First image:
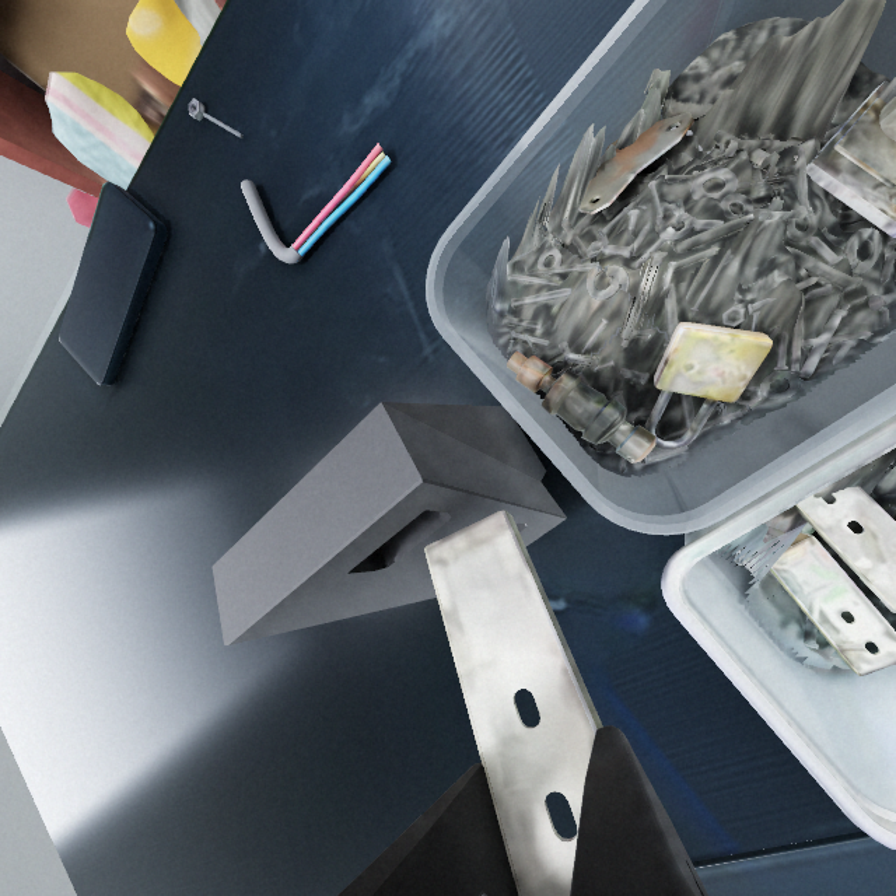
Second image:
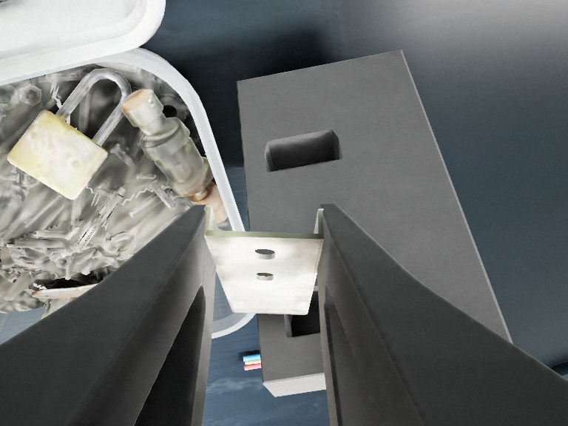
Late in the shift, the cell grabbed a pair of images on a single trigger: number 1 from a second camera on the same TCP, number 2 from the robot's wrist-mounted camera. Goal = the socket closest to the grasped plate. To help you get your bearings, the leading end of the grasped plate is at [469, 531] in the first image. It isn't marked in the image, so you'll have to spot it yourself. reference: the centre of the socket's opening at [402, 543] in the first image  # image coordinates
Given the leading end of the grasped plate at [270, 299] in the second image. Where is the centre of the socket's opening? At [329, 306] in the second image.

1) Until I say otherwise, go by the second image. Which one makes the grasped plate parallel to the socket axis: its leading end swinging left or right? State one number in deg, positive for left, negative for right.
-7
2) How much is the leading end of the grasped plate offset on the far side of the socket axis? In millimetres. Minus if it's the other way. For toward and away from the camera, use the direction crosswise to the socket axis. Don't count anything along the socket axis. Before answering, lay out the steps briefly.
The second image: leading end at [270, 299], socket at [329, 306]
The first image: leading end at [469, 531], socket at [402, 543]
Let g be the gap along the axis, d the offset away from the second image's camera, and s the offset to the right in the second image
s ≈ -15.1 mm
In the second image it looks 4.3 mm out along the axis: 0.33 g + 0.93 d + 0.16 s = 4.3
In the first image it looks 4.3 mm out along the axis: 0.95 g + 0.24 d + 0.22 s = 4.3
Solving: g = 6.8 mm, d = 4.8 mm
Answer: 4.8
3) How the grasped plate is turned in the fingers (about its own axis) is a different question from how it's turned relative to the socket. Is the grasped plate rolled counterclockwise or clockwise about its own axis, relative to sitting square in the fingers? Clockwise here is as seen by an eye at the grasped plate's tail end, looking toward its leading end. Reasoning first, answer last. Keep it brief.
Across its leading end, its midline runs from [233, 298] to [307, 300]
Square in the fingers, that would run from [233, 300] to [307, 299]
So it's rolled about 3° clockwise
Answer: clockwise
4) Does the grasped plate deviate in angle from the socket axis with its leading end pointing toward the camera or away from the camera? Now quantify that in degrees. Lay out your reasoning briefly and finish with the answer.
Leading end at [270, 299]
50 mm back along its center line: [265, 227]
If it were straight, that would be at [225, 204]
The difference has a component of 31.7 px toward the camera
At about 4.65 px/mm, that's 31.7 / 4.65 = 6.8 mm
Its tail end leans asin(6.8 / 50) = 8° that way, so its leading end points away from the camera
Answer: away, 8°
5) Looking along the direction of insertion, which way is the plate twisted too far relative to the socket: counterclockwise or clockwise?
clockwise
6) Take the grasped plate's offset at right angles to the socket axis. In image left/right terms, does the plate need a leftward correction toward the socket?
No
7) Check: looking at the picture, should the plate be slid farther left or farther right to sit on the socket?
Farther right
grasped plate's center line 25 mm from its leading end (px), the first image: [511, 652]
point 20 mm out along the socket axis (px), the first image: [439, 624]
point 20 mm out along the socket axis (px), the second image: [325, 279]
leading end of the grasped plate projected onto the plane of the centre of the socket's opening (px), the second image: [274, 308]
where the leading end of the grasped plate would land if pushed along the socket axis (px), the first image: [455, 506]
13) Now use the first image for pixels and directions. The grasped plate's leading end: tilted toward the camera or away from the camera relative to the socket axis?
away
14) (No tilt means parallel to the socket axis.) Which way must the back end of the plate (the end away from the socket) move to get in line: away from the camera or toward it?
Away from the camera
